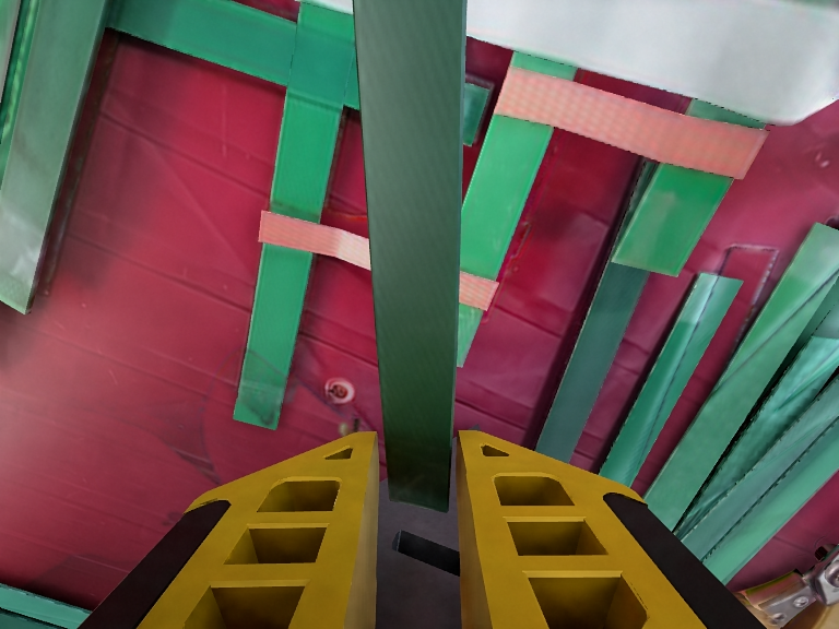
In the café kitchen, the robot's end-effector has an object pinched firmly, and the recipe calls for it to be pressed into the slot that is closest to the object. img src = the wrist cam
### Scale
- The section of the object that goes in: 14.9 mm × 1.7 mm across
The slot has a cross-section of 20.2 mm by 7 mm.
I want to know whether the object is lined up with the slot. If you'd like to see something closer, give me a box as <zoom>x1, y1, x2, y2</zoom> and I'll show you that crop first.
<zoom>160, 189, 600, 629</zoom>
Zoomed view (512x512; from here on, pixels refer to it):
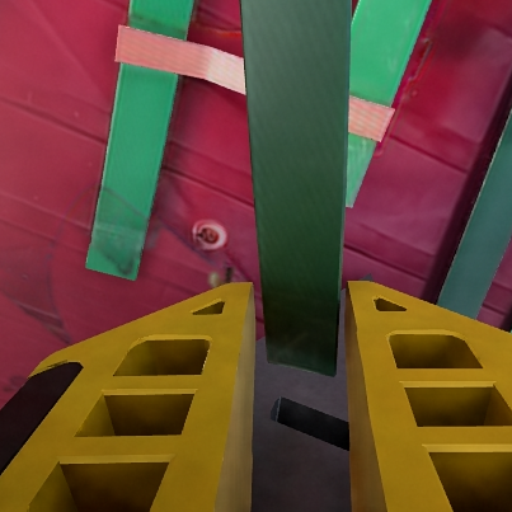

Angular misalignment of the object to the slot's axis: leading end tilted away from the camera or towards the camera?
away

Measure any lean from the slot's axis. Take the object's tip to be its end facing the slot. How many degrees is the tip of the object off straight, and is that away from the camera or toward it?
9°, away from the camera

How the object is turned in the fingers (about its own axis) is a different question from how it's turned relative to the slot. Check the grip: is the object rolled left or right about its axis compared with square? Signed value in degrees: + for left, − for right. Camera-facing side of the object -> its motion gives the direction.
20

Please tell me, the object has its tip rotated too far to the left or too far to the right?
Too far to the right.

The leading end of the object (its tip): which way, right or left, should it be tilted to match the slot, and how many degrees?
Left, 9°

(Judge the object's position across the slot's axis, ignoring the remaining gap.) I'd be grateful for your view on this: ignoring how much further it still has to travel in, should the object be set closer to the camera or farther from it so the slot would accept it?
farther

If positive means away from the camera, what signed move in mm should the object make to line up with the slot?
+8 mm

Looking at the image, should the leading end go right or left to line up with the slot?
right

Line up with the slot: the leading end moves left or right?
right
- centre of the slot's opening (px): [314, 422]
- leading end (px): [301, 368]
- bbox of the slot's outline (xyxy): [270, 396, 358, 450]
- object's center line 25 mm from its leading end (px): [295, 272]
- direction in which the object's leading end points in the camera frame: [0.04, 0.87, 0.50]
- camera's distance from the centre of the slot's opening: 13.3 cm

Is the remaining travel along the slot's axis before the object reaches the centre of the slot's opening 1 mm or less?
no
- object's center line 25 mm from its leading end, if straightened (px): [320, 262]
